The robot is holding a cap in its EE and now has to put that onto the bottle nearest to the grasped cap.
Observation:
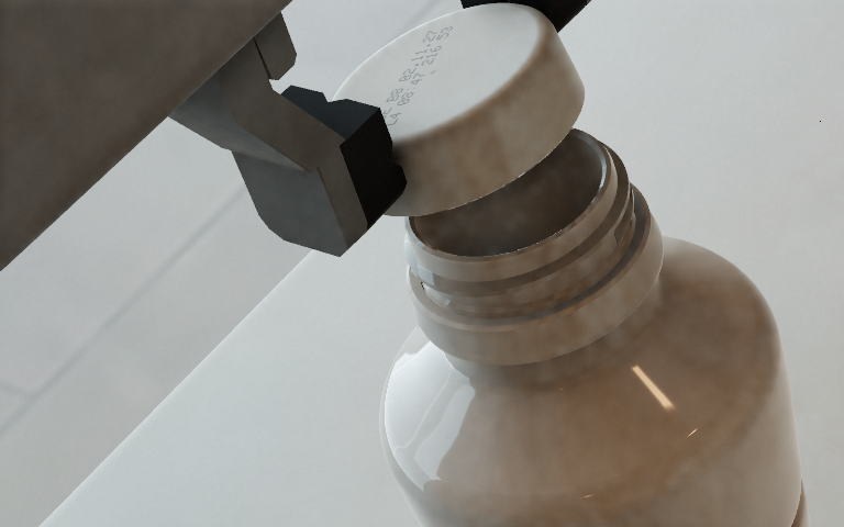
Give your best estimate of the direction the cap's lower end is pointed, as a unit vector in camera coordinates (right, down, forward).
[0.42, 0.77, 0.48]

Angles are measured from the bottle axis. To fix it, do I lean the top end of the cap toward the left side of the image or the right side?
Right side

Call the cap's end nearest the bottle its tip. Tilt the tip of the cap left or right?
Left

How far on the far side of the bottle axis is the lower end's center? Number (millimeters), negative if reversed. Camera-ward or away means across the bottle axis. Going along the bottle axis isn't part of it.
7

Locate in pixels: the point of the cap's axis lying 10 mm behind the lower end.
(441, 87)

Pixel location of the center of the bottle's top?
(506, 189)

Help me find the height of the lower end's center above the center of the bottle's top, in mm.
6 mm

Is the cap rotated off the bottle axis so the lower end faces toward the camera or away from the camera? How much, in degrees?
toward, 7 degrees

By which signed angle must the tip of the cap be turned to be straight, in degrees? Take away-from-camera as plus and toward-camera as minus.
+7°

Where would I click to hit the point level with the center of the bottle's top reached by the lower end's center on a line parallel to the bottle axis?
(480, 170)

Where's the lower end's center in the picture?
(469, 139)

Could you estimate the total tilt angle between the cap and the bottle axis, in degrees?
9 degrees
